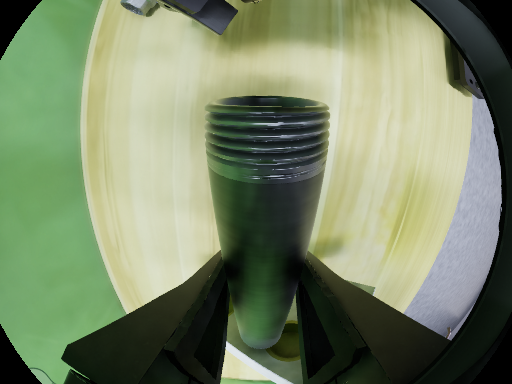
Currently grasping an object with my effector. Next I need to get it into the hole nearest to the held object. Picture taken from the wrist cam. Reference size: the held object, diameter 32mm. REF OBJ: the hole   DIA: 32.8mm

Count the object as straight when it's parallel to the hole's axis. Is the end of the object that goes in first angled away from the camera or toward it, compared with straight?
away

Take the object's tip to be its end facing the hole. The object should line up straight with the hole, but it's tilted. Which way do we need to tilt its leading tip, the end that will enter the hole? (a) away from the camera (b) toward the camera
b

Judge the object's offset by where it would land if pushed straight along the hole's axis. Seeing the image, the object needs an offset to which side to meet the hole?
The right

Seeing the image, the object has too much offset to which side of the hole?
The left

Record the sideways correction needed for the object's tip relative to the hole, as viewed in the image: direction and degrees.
Right, 7°

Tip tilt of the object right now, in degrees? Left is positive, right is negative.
+7°

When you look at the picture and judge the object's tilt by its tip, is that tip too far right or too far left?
The tip is too far left.

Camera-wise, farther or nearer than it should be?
Farther

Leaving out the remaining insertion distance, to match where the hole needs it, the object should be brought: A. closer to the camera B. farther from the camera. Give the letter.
A

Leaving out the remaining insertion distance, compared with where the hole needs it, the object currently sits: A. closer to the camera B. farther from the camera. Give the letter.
B
